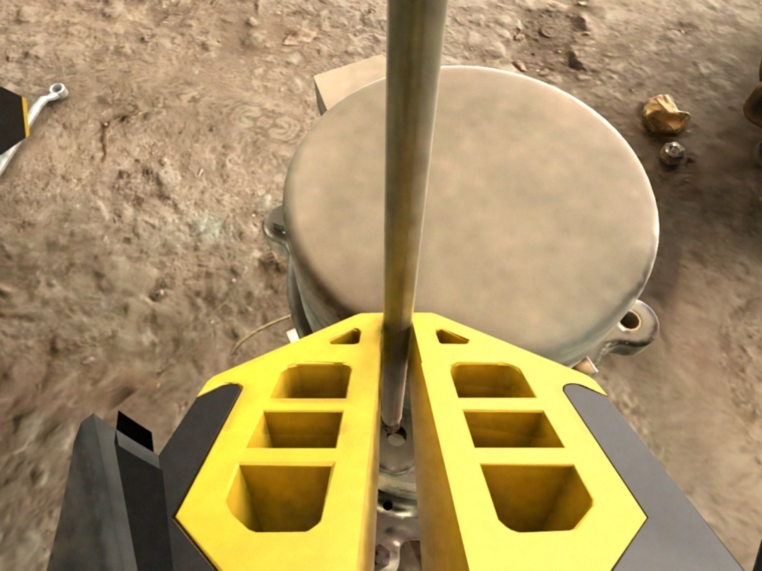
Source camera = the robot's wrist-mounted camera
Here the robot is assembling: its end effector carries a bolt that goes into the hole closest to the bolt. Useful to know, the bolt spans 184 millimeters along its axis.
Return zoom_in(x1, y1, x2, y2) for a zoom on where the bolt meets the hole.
zoom_in(370, 360, 470, 460)
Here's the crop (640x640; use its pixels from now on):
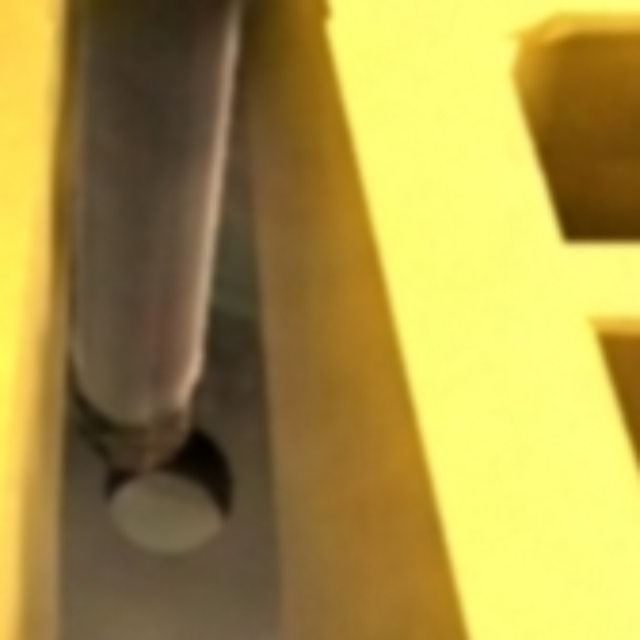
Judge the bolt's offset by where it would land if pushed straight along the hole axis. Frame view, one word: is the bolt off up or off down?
up
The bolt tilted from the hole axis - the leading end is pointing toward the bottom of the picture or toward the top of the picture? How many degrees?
down, 3°
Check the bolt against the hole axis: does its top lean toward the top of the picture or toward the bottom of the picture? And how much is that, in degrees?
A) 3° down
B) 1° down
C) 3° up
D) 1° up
C
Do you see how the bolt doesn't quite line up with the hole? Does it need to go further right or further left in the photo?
It needs to go further right.
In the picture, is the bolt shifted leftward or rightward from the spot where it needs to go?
It's shifted leftward.
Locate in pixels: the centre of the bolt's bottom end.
(133,415)
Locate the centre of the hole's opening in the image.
(168,486)
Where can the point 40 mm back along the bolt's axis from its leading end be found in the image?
(154,76)
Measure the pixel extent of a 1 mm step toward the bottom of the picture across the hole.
22.2
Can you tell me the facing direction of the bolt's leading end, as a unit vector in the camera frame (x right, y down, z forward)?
[0.00, 0.52, 0.85]
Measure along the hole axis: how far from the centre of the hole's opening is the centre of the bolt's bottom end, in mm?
Hard to tell when looking along the axis: about 0 to 8 mm. A look from the side would settle it.
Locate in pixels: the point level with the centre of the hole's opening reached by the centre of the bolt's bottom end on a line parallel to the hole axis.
(132,433)
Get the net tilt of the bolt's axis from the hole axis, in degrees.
3°
